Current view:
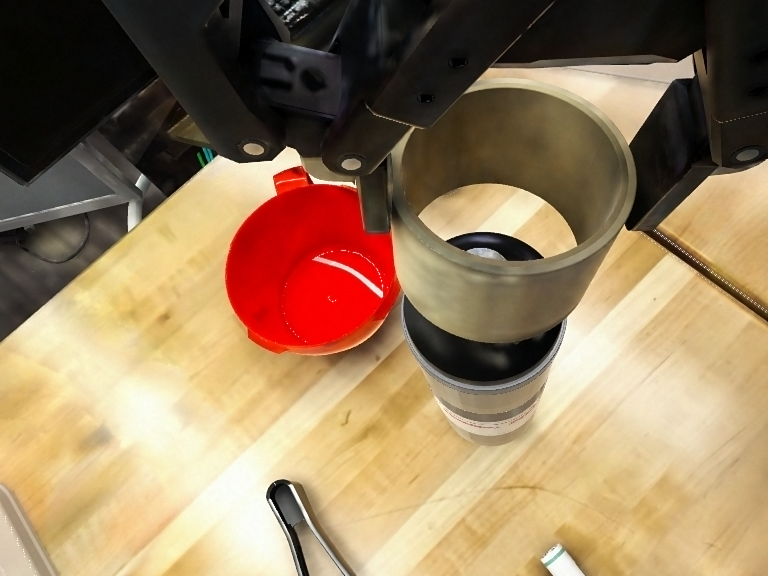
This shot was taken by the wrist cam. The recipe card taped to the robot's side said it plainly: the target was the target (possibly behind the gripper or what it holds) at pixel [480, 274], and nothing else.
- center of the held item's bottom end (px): [490, 253]
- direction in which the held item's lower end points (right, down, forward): [0.07, 0.44, 0.89]
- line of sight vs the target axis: 22 degrees
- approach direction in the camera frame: [0.17, 0.35, 0.92]
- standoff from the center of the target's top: 27.2 mm
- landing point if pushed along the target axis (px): [491, 282]
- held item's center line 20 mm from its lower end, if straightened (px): [490, 225]
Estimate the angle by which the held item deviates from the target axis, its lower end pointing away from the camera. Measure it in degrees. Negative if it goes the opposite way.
-6
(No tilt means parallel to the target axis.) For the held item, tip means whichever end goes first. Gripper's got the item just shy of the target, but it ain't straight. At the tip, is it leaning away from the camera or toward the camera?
Toward
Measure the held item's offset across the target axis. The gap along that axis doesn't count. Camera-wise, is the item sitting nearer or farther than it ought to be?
nearer
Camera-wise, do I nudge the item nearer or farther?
farther
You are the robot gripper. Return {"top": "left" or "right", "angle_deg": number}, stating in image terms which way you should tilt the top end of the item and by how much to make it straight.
{"top": "left", "angle_deg": 6}
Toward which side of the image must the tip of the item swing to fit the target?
Right
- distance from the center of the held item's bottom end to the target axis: 5.3 mm
